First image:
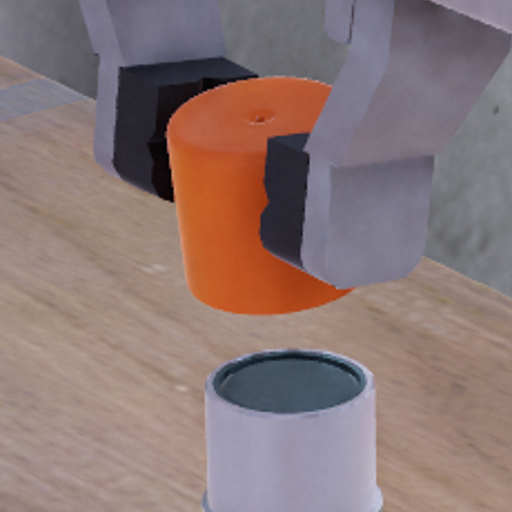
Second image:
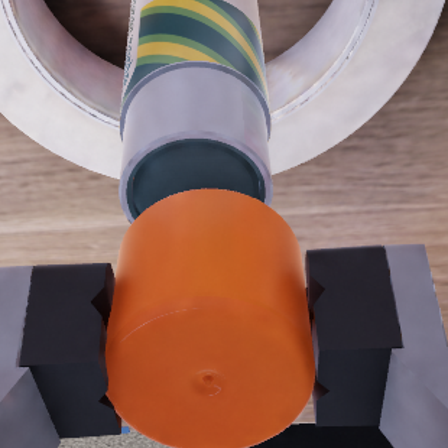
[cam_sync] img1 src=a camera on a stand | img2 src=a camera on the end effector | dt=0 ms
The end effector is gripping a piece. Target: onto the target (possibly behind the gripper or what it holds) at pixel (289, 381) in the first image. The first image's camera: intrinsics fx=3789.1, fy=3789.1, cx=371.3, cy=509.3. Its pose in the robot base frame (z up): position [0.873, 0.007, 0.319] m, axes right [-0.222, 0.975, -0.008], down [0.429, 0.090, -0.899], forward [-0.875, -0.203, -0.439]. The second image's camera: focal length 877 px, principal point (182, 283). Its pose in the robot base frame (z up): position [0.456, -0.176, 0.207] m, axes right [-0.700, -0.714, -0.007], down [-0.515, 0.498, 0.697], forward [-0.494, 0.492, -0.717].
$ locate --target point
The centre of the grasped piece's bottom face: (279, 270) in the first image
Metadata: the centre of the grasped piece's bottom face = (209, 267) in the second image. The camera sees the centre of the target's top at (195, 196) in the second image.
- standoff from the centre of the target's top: 17 mm
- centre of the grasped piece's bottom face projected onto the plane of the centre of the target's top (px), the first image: (281, 377)

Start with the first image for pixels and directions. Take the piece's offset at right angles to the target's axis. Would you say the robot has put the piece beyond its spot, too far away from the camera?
Yes

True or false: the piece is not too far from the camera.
False
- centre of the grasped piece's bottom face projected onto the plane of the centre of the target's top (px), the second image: (208, 195)

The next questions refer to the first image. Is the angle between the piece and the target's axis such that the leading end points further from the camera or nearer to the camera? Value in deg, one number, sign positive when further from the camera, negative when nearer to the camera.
5
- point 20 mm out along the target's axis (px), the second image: (196, 284)
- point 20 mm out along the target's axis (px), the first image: (286, 251)
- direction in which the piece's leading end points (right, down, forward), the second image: [0.03, -0.60, 0.80]

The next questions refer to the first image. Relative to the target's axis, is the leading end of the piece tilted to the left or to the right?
right
